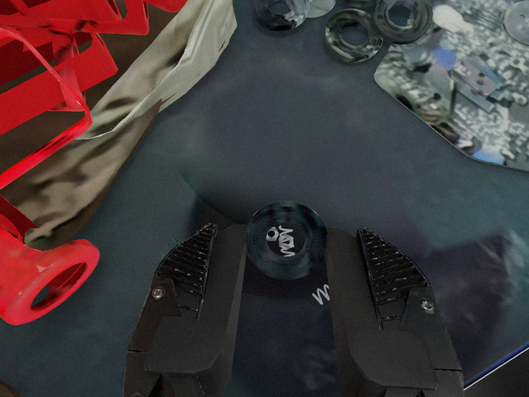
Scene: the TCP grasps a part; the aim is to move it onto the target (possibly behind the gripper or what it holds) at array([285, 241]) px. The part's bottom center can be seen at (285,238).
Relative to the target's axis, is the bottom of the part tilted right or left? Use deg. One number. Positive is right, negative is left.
3
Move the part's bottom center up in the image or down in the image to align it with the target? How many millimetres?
0 mm
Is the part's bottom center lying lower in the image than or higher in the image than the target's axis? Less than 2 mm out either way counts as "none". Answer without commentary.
none
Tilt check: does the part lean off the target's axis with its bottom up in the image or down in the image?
Up
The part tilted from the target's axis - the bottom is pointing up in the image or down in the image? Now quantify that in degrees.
Up, 28°
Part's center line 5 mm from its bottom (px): (285,241)
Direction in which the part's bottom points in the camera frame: [0.09, -0.23, 0.97]
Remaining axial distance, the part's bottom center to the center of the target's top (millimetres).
Hard to tell from nearly end-on: about 6 to 25 mm. A side view would help.
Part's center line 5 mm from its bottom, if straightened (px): (286,237)
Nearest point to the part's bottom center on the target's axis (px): (286,238)
